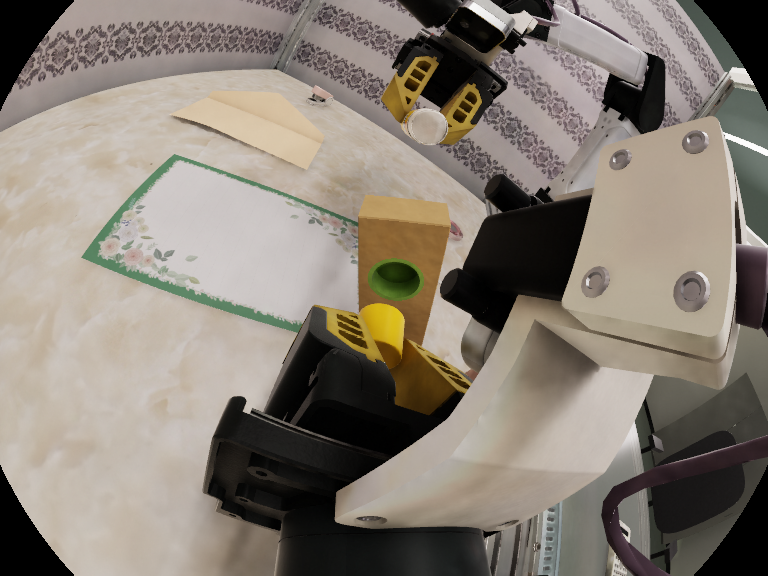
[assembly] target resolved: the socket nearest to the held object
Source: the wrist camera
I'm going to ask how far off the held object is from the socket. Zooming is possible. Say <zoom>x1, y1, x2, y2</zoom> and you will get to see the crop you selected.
<zoom>300, 220, 460, 380</zoom>
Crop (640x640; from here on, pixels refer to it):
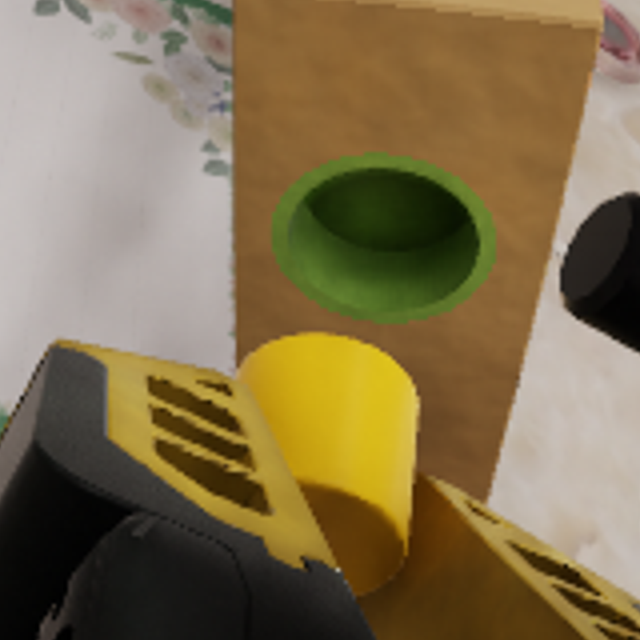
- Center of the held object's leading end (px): [324, 401]
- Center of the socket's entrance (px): [383, 243]
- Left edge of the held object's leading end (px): [232, 389]
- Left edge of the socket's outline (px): [287, 232]
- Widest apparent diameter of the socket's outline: 192 px
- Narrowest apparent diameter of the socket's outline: 142 px
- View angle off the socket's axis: 42 degrees
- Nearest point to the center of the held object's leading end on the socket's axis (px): [365, 418]
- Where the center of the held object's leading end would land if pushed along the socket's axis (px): [348, 227]
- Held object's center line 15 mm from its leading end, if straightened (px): [312, 491]
